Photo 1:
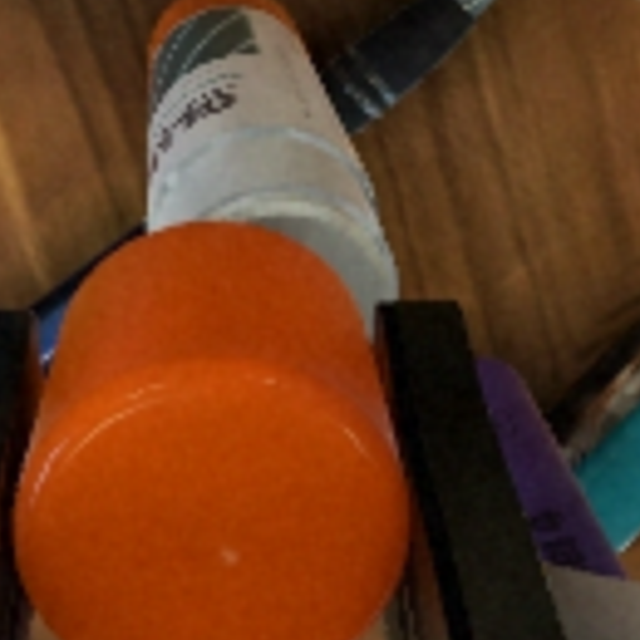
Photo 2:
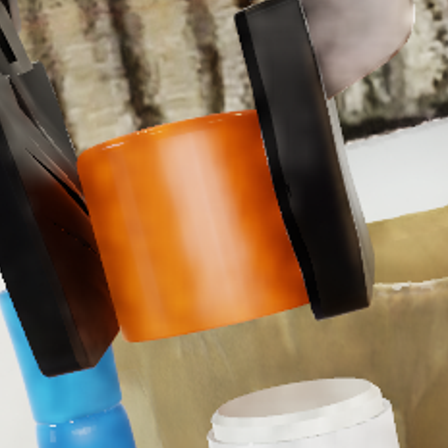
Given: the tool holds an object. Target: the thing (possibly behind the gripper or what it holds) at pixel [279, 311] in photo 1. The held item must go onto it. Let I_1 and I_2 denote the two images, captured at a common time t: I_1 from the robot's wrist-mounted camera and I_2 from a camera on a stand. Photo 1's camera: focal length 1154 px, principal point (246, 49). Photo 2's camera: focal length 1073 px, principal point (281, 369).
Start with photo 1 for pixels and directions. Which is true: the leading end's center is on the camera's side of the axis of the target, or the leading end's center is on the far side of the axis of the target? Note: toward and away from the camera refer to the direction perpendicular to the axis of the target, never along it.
Camera's side
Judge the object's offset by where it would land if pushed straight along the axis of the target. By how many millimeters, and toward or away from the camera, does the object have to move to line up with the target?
3 mm away from the camera.
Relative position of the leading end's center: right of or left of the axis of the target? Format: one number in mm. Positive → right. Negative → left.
-7
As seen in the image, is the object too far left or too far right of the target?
Too far left
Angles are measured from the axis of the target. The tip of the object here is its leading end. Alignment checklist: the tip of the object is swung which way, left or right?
right
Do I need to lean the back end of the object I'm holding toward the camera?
No.
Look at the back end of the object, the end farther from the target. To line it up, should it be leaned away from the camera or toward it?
Away
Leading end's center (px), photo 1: (213, 362)
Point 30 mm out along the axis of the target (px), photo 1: (325, 503)
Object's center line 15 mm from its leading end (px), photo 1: (218, 459)
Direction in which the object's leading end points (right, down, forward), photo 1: [-0.05, -0.23, 0.97]
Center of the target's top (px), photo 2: (292, 396)
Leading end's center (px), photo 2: (224, 318)
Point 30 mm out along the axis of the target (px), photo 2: (247, 172)
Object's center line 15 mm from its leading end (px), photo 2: (198, 208)
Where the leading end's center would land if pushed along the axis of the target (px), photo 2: (241, 402)
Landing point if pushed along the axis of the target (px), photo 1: (206, 300)
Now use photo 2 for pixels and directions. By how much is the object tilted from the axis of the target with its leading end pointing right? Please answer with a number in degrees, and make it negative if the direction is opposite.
2
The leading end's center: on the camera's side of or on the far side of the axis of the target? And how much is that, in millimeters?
3 mm to the far side
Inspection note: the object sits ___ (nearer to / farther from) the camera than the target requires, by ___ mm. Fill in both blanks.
Farther from, 3 mm
